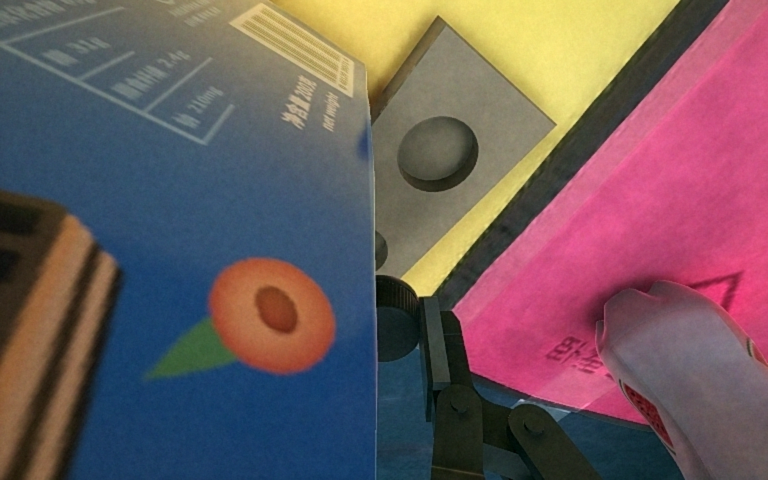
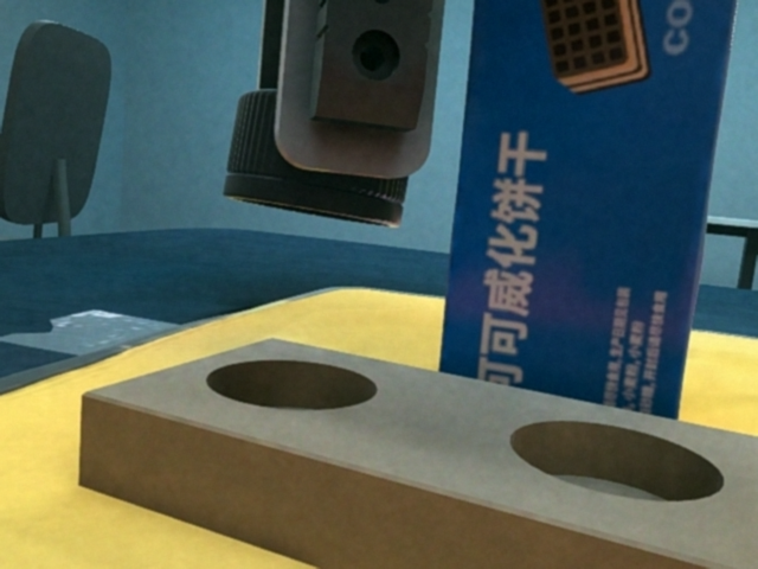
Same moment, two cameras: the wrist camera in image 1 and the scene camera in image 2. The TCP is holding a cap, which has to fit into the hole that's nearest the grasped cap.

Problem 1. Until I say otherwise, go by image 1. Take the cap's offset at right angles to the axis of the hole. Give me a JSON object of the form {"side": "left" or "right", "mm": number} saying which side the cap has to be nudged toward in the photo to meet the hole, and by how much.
{"side": "left", "mm": 11.3}
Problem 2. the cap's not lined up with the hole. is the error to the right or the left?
to the right
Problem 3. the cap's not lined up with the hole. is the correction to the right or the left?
to the left
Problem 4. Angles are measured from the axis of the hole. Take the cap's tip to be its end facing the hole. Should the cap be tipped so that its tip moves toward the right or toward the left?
Its tip should move toward the left.
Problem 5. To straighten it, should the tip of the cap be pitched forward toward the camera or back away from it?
The tip should be pitched forward toward the camera.
